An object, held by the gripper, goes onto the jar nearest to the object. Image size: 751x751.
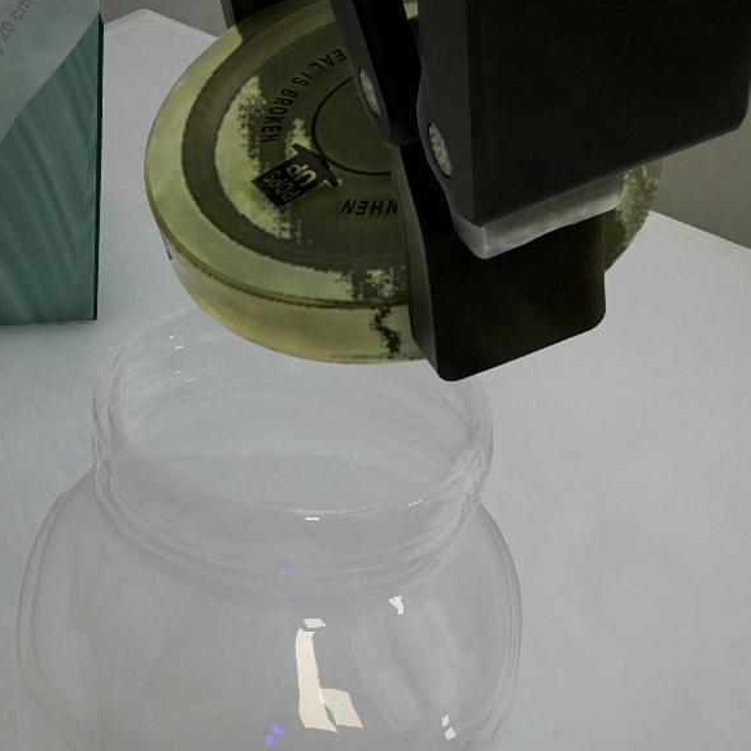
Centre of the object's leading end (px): (409, 178)
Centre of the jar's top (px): (296, 390)
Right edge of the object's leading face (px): (664, 154)
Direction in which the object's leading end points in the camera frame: [0.18, 0.62, 0.77]
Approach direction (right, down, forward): [-0.12, 0.79, 0.60]
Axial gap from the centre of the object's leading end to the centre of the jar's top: 46.6 mm
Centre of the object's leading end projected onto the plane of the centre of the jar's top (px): (371, 465)

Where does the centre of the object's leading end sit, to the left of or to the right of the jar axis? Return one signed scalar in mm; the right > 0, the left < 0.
12.2

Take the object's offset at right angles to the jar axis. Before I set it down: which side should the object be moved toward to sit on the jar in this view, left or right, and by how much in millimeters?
Left, 12.2 millimeters

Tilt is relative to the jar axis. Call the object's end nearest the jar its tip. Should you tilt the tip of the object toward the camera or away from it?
toward

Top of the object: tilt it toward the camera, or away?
Away

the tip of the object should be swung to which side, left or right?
left

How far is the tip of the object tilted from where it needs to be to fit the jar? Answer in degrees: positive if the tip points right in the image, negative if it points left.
+17°

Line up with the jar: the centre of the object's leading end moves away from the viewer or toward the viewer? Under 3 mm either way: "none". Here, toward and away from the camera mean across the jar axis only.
Away

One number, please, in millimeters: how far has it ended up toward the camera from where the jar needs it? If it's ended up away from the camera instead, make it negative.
+17.1 mm
